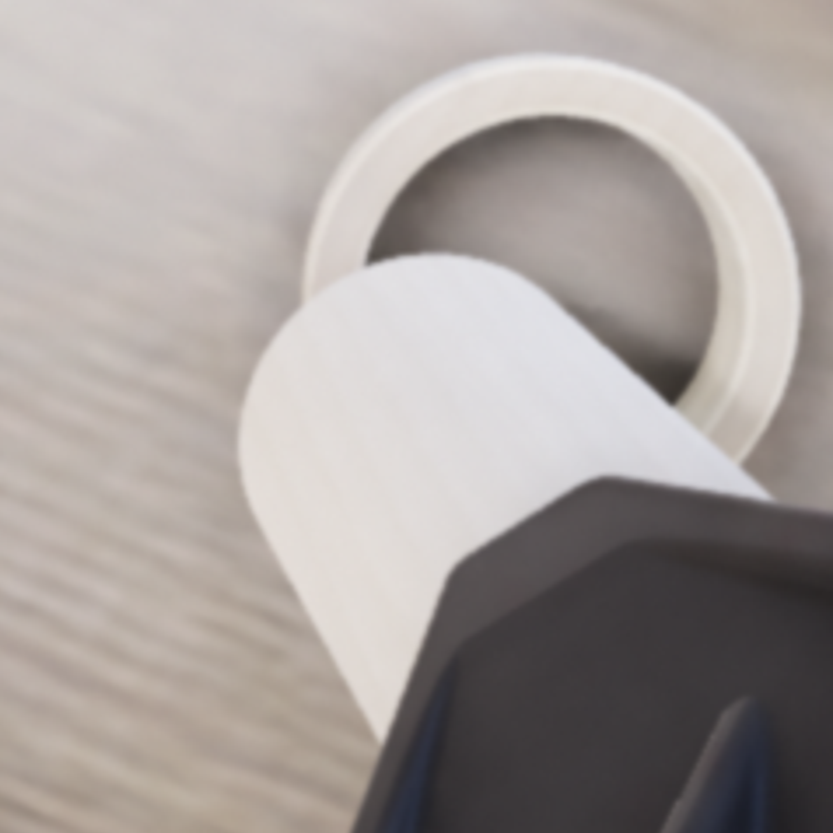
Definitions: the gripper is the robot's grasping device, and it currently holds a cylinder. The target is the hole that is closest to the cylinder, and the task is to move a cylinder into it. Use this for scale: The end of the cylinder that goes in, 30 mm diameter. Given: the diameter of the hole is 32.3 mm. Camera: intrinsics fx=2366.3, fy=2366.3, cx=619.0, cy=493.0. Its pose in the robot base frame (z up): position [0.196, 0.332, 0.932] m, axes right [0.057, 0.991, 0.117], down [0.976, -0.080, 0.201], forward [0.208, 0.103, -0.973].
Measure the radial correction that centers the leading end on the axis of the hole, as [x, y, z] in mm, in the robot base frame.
[-8.1, 12.0, 0.0]

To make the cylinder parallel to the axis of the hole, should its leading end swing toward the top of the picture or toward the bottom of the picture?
Down

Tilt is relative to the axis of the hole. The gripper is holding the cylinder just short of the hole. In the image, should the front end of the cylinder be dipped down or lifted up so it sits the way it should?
down

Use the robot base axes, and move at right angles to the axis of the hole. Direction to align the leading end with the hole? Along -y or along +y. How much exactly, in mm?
+y, 12.0 mm

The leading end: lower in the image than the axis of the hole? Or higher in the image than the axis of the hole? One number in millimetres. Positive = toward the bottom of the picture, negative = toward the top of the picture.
8.8

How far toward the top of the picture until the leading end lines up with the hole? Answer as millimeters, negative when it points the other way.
8.8

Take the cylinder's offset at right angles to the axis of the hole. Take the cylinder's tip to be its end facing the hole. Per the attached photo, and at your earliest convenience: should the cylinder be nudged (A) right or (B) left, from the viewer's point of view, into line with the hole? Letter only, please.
A

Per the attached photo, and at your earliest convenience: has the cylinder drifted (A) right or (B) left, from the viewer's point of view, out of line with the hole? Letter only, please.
B

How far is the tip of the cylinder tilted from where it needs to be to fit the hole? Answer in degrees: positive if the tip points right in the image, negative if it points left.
-13°

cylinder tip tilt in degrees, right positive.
-13

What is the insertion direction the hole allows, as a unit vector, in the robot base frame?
[0.00, 0.00, -1.00]

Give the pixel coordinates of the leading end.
x=423, y=434

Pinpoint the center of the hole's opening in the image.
x=555, y=310

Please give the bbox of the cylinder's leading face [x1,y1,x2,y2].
[238, 254, 599, 604]

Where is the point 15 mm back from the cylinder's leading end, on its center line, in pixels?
x=474, y=499

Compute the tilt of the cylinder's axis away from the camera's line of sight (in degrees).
24 degrees

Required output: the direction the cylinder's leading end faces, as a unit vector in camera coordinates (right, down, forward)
[-0.33, -0.35, 0.88]

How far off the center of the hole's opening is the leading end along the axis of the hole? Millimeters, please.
Unclear when looking along the axis: roughly 0 to 17 mm. A look from the side would settle it.

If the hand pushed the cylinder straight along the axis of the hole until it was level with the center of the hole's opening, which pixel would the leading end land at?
x=419, y=415

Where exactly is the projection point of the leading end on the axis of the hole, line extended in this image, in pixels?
x=565, y=323

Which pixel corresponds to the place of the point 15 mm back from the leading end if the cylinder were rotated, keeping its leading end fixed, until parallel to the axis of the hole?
x=430, y=469
